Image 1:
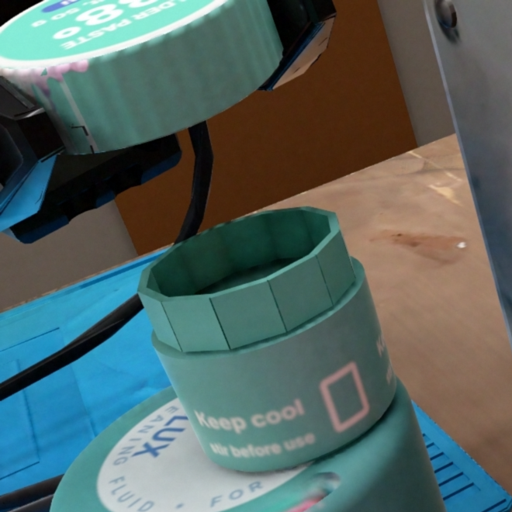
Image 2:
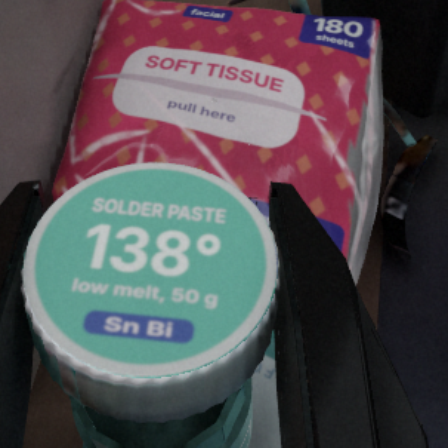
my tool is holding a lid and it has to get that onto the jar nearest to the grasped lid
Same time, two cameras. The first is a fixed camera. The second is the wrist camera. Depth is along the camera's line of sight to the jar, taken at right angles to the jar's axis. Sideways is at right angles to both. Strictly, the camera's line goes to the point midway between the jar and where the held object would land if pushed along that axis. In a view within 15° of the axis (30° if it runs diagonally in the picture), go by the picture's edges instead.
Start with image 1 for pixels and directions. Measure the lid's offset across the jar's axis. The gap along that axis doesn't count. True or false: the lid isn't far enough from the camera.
True

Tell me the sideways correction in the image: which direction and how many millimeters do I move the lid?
Right, 3.0 mm

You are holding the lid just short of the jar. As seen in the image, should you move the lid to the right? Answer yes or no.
Yes

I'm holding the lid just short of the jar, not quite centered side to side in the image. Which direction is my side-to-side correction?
Rightward.

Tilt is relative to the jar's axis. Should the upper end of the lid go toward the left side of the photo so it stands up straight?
No

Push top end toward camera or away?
away

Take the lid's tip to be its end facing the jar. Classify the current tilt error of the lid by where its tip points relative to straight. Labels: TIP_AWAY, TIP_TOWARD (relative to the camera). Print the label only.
TIP_AWAY

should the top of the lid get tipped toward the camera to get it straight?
no
